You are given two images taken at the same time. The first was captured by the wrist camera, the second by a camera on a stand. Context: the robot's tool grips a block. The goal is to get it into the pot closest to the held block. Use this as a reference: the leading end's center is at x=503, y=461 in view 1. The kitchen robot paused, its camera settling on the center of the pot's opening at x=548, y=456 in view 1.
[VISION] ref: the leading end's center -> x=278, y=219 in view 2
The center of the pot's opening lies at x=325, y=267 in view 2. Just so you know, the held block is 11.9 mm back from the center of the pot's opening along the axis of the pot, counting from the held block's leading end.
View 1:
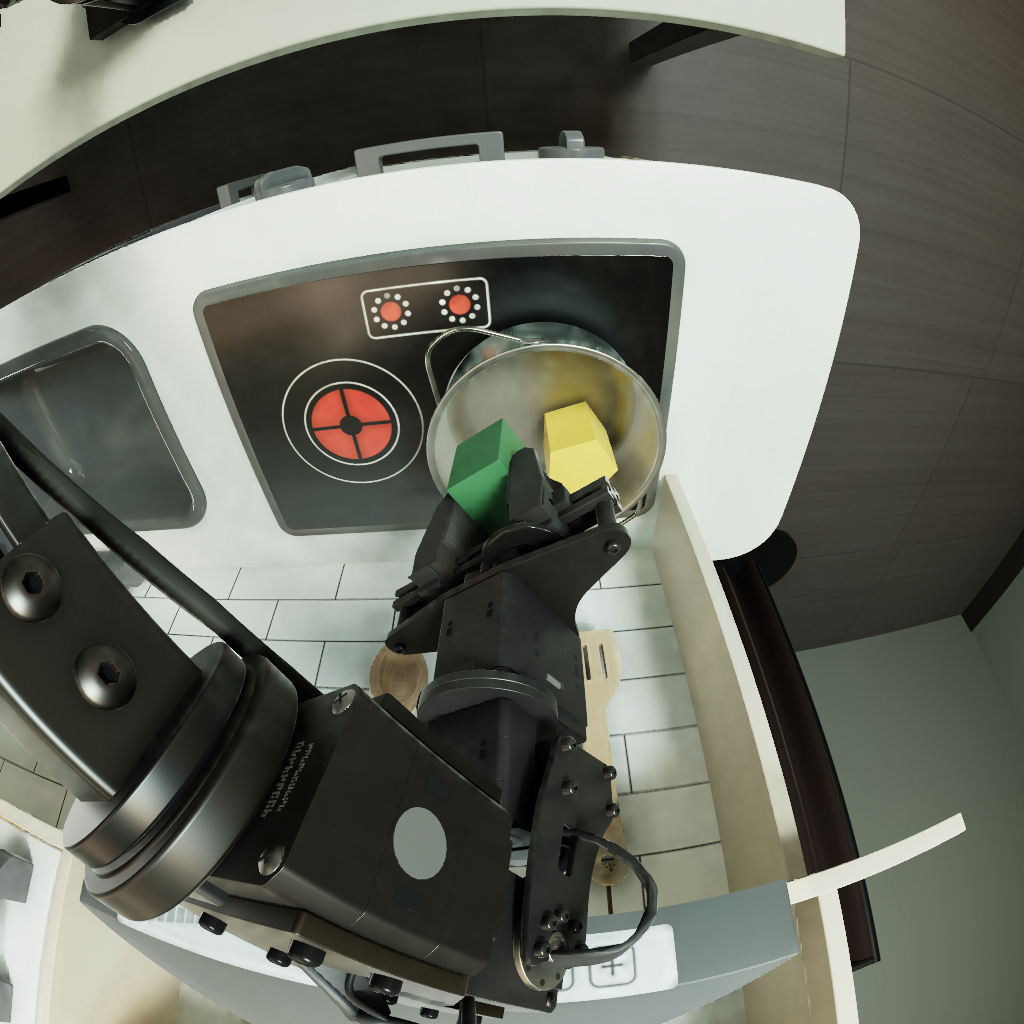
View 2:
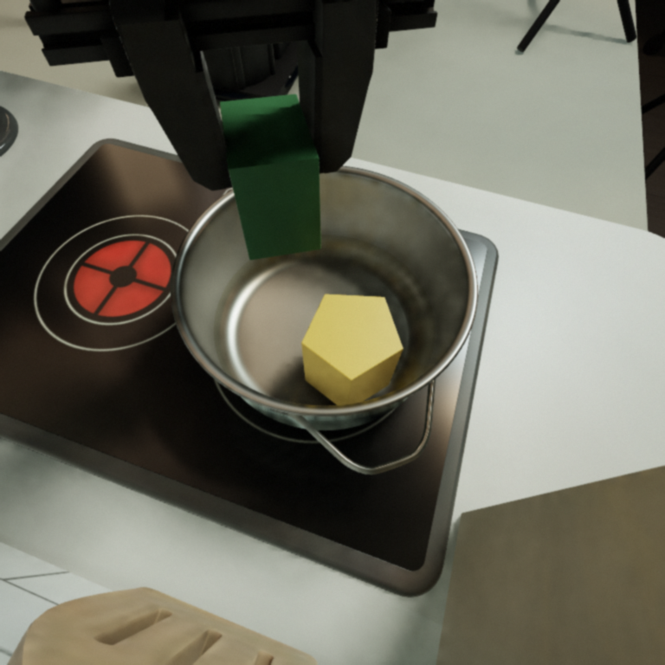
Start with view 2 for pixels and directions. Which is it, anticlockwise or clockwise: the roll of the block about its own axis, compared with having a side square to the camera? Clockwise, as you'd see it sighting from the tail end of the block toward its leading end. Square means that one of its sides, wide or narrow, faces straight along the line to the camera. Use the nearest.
anticlockwise
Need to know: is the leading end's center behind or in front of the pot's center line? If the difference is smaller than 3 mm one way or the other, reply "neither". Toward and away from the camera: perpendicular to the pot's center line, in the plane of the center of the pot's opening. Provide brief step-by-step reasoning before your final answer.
View 2: leading end at x=278, y=219, pot at x=325, y=267
View 1: leading end at x=503, y=461, pot at x=548, y=456
Let g be the gap along the axis, d the offset away from view 2's camera, and s the offset to the right in view 2
s ≈ -17.1 mm
In view 2 it looks 18.1 mm out along the axis: 0.61 g + 0.79 d + 0.07 s = 18.1
In view 1 it looks -0.3 mm out along the axis: 0.6 g - 0.76 d - 0.25 s = -0.3
Solving: g = 11.8 mm, d = 15.3 mm
So: behind
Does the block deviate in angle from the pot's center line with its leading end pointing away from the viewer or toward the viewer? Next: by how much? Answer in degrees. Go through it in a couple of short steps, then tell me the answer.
If it were straight, the block would be seen about 44° from end-on
It's seen about 50° from end-on
Its tail end leans 50 - 44 = 6° away from the viewer, so its leading end points toward the viewer
So: toward, 6 deg
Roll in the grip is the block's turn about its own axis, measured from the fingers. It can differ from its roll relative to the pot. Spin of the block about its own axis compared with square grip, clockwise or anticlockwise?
clockwise
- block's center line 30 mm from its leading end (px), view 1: x=500, y=499
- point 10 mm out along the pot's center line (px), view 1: x=550, y=468
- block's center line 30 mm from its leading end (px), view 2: x=268, y=146
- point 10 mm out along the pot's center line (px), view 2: x=325, y=251
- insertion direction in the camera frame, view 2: [-0.02, 0.47, 0.88]
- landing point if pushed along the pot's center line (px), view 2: x=281, y=240
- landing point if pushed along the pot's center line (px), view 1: x=503, y=447
